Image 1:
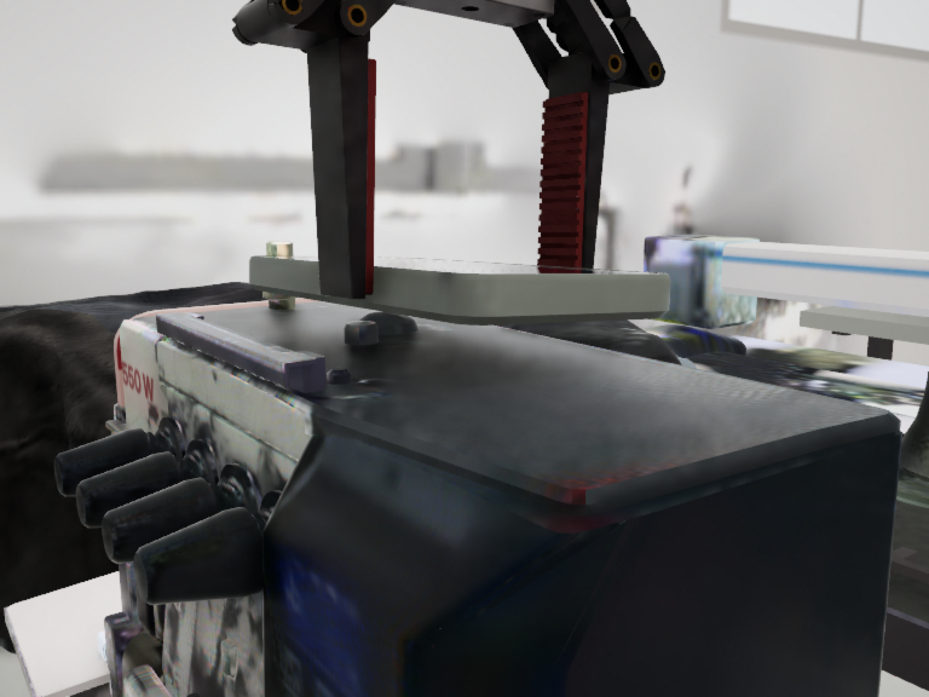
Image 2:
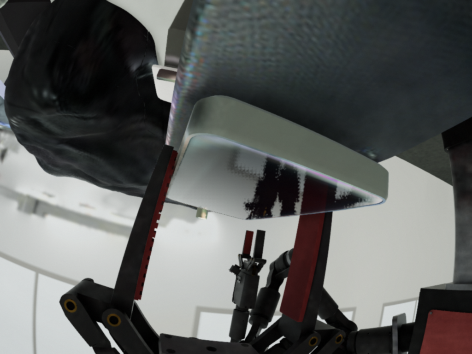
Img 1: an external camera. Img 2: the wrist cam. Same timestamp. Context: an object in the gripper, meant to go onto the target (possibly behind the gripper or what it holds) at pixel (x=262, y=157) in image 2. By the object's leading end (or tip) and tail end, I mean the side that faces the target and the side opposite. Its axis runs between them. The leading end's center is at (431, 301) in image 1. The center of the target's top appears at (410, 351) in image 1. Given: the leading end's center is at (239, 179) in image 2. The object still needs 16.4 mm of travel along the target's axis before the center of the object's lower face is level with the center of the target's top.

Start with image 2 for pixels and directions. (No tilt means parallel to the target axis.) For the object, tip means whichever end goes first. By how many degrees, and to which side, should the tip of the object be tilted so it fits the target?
4° to the left

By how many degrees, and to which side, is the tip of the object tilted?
4° to the right

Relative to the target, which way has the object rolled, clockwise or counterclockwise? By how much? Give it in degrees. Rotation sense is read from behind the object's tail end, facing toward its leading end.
clockwise, 1 deg

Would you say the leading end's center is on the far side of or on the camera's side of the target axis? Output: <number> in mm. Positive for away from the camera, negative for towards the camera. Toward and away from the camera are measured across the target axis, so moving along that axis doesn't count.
-0.3

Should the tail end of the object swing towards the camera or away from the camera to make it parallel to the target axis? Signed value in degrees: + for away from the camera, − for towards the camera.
-1
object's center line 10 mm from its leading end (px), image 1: (431, 273)
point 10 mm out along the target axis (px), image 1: (409, 323)
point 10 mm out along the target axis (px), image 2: (260, 172)
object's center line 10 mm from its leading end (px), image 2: (236, 195)
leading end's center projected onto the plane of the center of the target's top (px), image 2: (243, 154)
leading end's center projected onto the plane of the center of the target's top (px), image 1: (431, 346)

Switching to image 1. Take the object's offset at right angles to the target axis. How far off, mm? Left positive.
-7.8 mm

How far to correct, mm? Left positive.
7.8 mm
